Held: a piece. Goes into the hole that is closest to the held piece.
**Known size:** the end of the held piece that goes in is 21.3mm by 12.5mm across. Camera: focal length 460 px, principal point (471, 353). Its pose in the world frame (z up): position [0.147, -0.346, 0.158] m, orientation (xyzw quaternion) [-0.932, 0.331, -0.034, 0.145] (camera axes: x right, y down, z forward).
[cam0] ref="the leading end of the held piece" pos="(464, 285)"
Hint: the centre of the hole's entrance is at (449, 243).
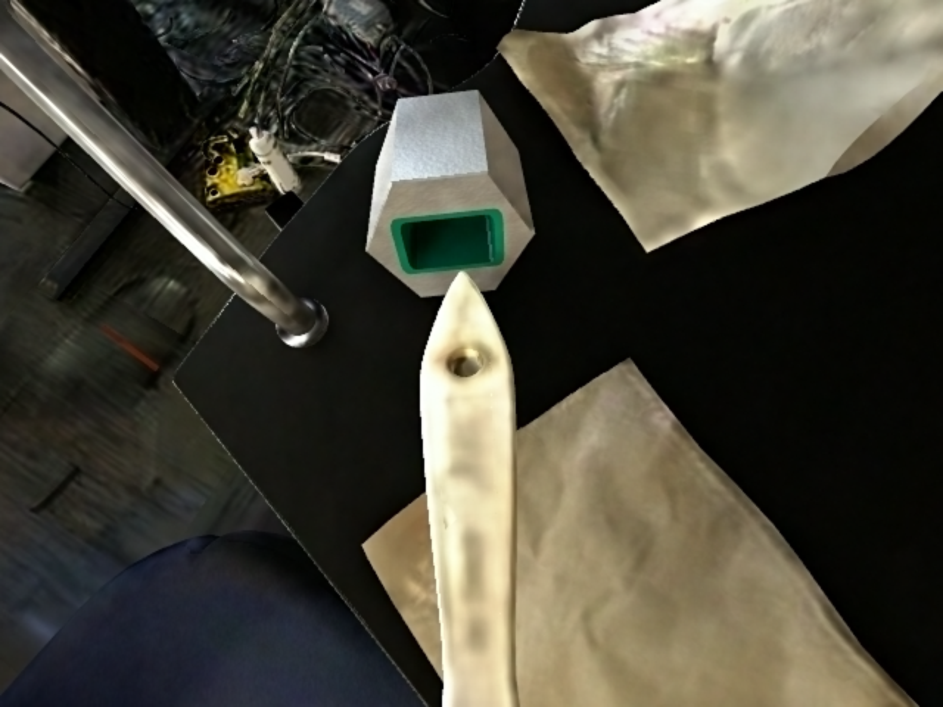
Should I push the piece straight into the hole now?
Not yet. Shift the piece 3 mm to the left and 2 mm nearer to the camera. Then slide it straight in.
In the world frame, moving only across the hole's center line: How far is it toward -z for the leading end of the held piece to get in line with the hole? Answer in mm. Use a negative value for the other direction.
-2
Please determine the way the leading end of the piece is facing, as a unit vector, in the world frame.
[0.55, 0.78, -0.30]
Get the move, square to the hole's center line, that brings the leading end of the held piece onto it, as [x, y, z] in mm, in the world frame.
[-2.3, 2.6, 2.2]
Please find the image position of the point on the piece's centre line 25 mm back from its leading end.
(468, 361)
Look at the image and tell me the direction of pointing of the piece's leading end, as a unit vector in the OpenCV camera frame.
[-0.05, -0.82, 0.57]
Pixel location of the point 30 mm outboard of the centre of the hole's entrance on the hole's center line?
(452, 323)
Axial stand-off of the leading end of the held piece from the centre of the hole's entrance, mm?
15 mm
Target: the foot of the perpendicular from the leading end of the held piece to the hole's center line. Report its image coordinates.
(451, 280)
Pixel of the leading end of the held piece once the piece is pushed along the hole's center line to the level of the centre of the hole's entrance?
(462, 249)
